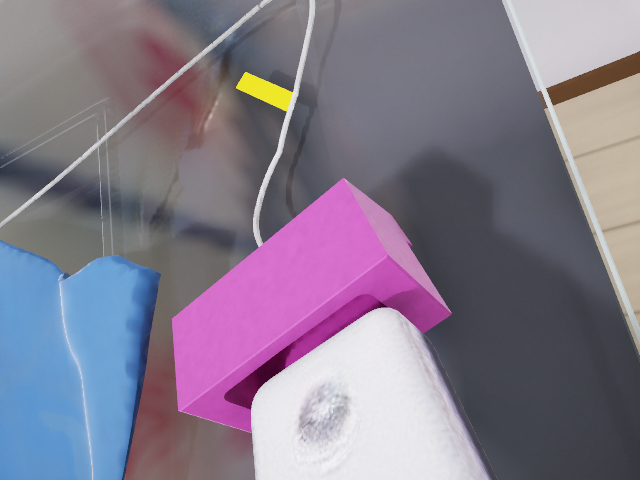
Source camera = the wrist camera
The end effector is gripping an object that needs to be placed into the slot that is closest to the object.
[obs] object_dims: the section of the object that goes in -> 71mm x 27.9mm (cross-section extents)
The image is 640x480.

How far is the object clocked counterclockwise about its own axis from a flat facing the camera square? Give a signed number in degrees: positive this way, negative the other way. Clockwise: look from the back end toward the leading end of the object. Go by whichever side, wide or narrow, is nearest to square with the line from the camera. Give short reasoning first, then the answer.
Across its leading end, its midline runs from (278, 394) to (394, 317)
Square to the camera, that would run from (261, 377) to (406, 338)
So it's rolled about 28° counterclockwise
=> 28

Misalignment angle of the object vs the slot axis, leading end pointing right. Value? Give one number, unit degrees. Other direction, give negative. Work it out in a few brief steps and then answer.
Leading end at (334, 357)
30 mm back along its center line: (352, 428)
If it were straight, that would be at (360, 429)
The difference has a component of 7.0 px left
At about 2.93 px/mm, that's 7.0 / 2.93 = 2.4 mm
Its back end leans asin(2.4 / 30) = 5° that way, so its leading end points right
=> 5

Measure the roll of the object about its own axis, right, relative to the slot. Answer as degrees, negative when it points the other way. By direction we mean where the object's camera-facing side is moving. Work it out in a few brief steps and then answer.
Across its leading end, its midline runs from (278, 394) to (394, 317)
Matched to the slot, that would run from (278, 394) to (394, 317)
So it's rolled about 0°
=> 0

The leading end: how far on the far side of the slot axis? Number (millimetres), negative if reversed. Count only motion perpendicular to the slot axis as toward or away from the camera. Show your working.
Leading end at (334, 357), slot at (312, 359)
Gap along the axis ≈ 5.3 mm
Pushed straight in, it lands at (330, 346)
Its miss has a component of 5.6 px closer to the camera
Scale that way ≈ 1.4 px/mm
Offset = 5.6 / 1.4 = 4.0 mm
=> -4.0

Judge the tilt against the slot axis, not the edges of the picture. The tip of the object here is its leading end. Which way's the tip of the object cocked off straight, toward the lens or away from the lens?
Away

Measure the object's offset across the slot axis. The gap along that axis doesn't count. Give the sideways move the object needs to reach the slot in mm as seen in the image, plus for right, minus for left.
-8.4 mm

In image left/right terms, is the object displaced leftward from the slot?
No
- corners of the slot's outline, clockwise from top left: (216, 397), (364, 289), (406, 321), (269, 416)
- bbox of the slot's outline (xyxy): [216, 289, 406, 416]
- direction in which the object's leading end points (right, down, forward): [-0.19, -0.60, 0.78]
